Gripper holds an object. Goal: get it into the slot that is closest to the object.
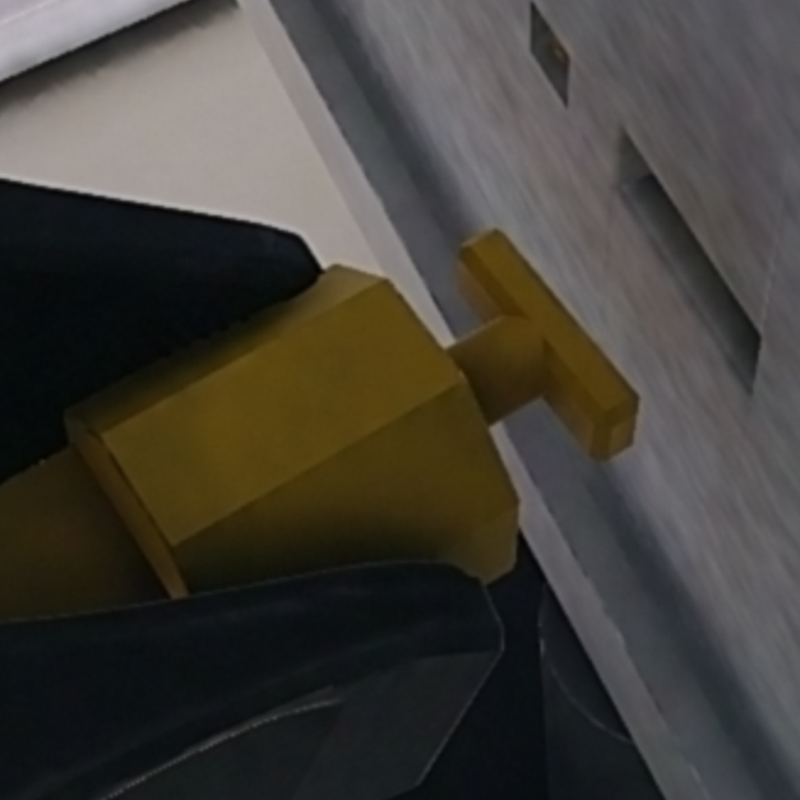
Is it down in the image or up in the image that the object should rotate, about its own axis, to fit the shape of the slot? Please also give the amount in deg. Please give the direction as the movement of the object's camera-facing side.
Up, 1°
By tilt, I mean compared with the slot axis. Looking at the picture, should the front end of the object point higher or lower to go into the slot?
lower
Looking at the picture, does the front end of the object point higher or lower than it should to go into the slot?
higher
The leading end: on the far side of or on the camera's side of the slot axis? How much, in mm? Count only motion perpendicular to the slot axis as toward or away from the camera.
Far side, 3 mm
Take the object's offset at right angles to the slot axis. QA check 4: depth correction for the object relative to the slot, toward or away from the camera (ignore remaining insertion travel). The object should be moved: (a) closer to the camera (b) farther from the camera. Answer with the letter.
a
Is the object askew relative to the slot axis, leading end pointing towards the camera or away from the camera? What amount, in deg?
Away, 6°
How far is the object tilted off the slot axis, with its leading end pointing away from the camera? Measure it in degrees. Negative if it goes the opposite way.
6
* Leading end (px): (568, 329)
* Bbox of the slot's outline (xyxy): [614, 125, 755, 393]
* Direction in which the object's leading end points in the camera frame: [0.86, -0.43, 0.30]
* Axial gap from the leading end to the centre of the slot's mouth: 10 mm
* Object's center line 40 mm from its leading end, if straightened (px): (98, 518)
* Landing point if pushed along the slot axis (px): (678, 284)
